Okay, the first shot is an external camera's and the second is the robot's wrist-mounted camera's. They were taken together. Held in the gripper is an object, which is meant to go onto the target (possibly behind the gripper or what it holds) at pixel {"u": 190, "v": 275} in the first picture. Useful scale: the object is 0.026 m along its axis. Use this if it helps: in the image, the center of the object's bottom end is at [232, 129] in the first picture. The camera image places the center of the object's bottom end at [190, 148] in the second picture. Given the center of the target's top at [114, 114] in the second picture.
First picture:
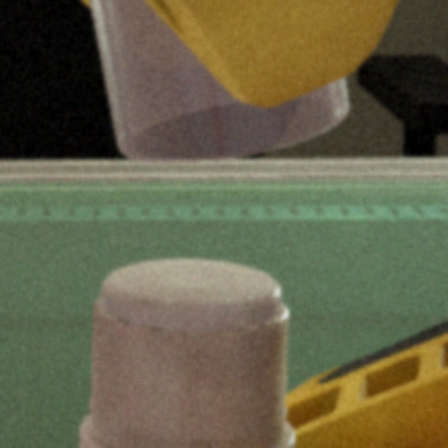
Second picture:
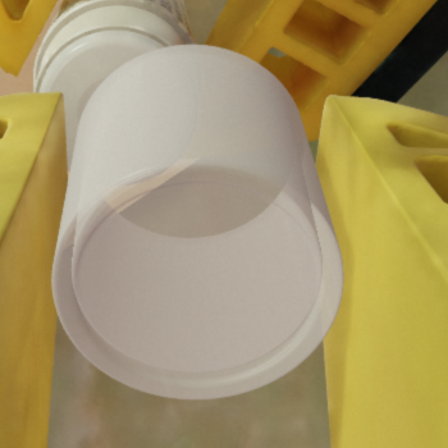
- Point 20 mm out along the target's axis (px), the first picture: [194, 103]
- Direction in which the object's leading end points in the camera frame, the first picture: [0.19, 0.94, 0.28]
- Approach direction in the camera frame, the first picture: [0.00, 0.97, 0.24]
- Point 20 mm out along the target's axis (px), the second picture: [106, 161]
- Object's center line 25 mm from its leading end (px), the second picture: [197, 281]
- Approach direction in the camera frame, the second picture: [0.00, -0.26, 0.97]
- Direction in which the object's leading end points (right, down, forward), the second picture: [0.00, -0.44, 0.90]
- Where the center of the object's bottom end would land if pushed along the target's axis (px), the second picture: [185, 106]
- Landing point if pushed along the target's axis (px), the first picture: [228, 294]

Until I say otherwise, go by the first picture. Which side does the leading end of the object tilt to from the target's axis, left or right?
Right

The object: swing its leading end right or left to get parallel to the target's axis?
Left

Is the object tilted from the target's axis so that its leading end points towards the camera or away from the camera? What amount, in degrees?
Away, 4°

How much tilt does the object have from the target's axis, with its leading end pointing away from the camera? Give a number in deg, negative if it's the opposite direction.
+4

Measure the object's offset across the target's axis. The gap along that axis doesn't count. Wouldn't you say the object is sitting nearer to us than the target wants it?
Yes

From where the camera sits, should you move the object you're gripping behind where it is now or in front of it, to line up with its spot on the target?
Behind

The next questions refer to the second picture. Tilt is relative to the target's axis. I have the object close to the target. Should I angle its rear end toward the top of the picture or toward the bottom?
Top

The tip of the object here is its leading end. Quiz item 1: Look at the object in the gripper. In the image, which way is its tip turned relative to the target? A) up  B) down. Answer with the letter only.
A
